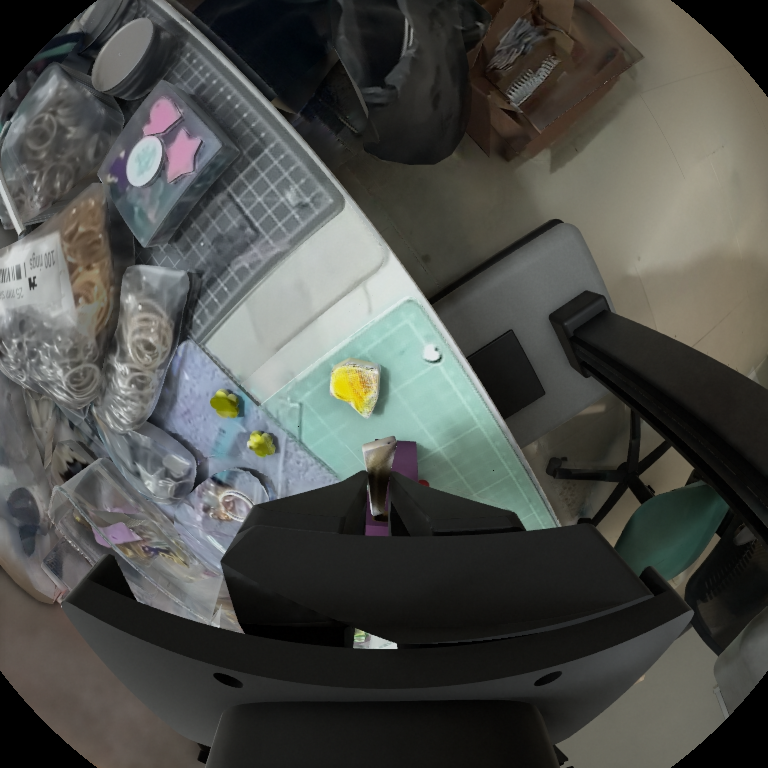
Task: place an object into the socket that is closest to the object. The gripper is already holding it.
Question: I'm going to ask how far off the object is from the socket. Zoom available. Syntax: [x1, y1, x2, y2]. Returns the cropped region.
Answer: [330, 440, 430, 540]
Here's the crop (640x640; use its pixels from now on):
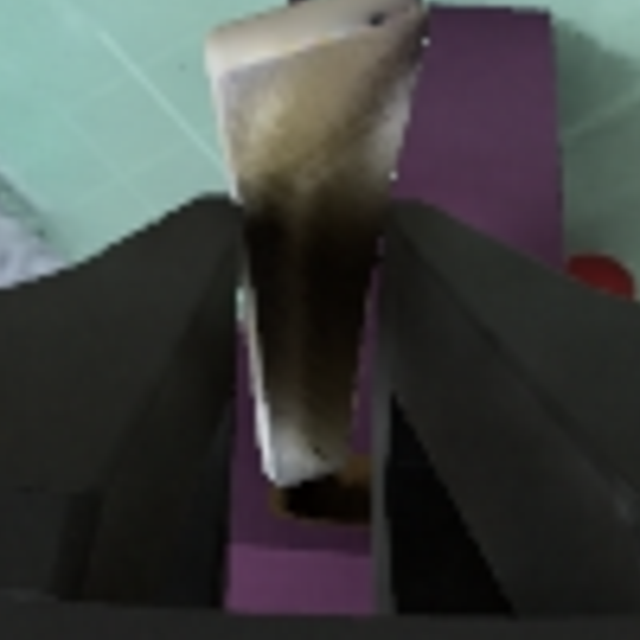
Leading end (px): (303, 459)
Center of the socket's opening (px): (353, 489)
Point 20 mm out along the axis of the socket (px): (367, 287)
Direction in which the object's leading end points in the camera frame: [-0.04, 0.86, 0.50]
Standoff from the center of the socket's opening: 4.7 mm
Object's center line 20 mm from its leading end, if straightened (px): (313, 247)
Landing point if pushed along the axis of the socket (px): (301, 504)

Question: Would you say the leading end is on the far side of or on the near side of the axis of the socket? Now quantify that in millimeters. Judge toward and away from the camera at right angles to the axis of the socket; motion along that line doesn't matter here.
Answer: Near side, 1.8 mm

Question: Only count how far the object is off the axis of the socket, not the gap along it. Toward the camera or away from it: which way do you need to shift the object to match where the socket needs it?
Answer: Away

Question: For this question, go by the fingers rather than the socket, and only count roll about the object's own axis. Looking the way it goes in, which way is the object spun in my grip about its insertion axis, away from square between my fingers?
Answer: Counterclockwise

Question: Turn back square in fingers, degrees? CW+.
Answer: +14°

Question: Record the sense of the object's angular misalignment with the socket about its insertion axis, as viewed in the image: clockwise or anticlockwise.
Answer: anticlockwise

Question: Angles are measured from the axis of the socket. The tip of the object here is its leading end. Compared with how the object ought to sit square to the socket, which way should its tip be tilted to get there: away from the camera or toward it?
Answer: Toward it

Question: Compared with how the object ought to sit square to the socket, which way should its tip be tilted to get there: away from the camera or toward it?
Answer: Toward it
